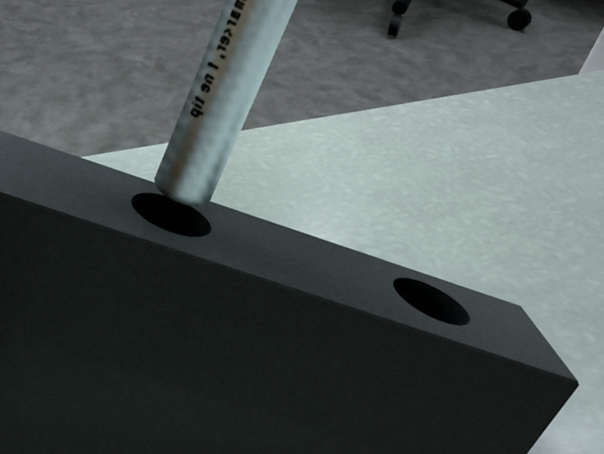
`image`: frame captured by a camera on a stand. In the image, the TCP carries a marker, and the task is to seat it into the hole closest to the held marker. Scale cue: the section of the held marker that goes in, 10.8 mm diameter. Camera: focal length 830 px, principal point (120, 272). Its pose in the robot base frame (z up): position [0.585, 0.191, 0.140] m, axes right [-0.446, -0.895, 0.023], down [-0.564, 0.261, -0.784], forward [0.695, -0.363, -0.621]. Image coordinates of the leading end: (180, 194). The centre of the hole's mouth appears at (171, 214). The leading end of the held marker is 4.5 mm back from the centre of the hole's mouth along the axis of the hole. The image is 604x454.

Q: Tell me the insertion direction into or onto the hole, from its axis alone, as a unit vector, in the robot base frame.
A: [0.00, 0.34, -0.94]
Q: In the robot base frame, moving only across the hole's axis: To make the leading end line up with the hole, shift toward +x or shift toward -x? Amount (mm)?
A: +x, 1 mm
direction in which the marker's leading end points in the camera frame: [-0.34, 0.84, 0.42]
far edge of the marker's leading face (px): (183, 186)
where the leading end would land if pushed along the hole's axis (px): (171, 215)
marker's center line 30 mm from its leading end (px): (246, 34)
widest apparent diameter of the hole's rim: 85 px
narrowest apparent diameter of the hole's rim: 33 px
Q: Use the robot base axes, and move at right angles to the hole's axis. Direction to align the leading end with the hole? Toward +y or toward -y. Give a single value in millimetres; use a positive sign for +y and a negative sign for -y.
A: 0
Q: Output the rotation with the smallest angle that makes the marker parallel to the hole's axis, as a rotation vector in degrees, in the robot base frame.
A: [-2, -2, -1]
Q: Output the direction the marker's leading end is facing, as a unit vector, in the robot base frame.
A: [-0.04, 0.37, -0.93]
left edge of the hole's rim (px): (131, 197)
